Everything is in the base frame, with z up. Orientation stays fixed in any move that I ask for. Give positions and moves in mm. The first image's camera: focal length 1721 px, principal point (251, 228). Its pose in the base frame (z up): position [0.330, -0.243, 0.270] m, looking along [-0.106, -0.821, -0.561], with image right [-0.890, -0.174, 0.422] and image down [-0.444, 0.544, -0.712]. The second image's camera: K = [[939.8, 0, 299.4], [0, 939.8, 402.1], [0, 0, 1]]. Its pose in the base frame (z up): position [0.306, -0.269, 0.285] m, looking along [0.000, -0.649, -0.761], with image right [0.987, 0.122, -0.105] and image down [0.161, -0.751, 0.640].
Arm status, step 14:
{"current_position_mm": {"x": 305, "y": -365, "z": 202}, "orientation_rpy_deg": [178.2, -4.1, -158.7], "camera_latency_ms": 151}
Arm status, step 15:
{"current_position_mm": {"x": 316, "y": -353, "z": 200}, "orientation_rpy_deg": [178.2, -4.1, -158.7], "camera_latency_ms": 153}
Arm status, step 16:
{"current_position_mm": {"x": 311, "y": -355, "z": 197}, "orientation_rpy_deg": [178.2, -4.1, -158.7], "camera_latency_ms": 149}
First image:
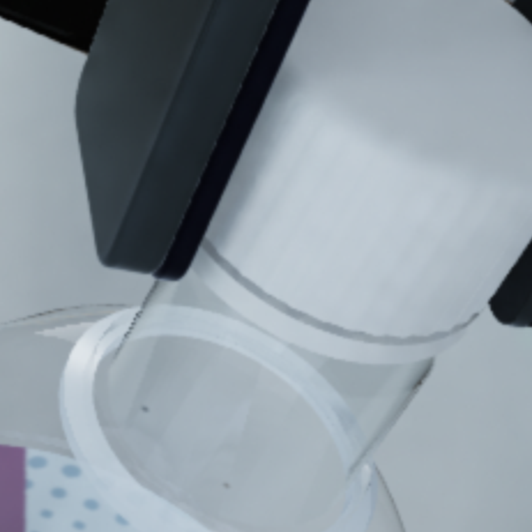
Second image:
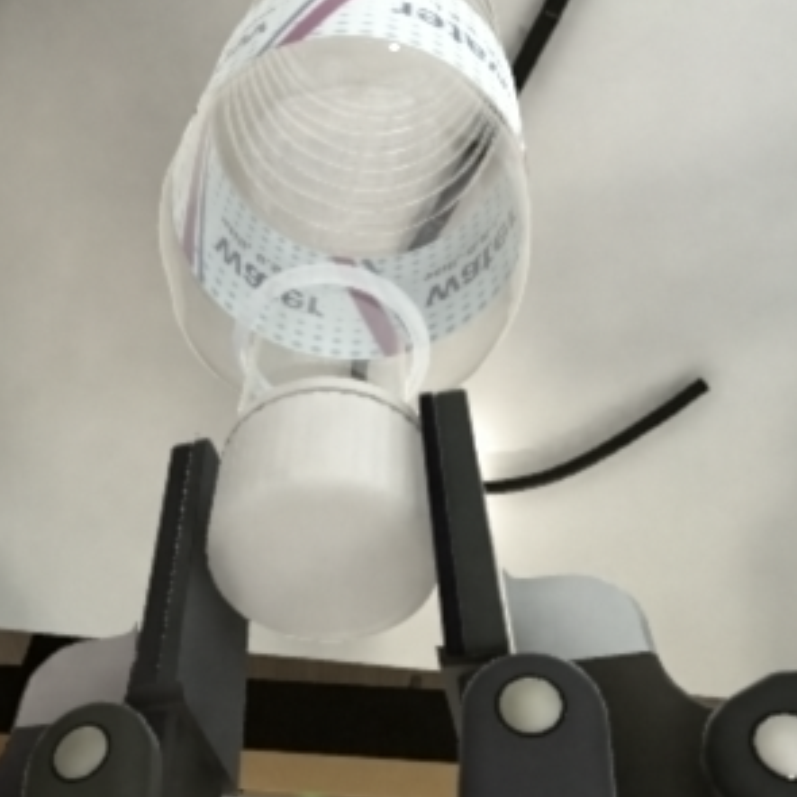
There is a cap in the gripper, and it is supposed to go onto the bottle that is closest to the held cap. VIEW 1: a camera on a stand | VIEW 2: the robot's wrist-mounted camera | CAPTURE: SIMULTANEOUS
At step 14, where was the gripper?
{"x": 305, "y": -365, "z": 202}
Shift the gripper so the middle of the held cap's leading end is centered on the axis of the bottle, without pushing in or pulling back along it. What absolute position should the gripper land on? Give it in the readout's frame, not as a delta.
{"x": 309, "y": -353, "z": 197}
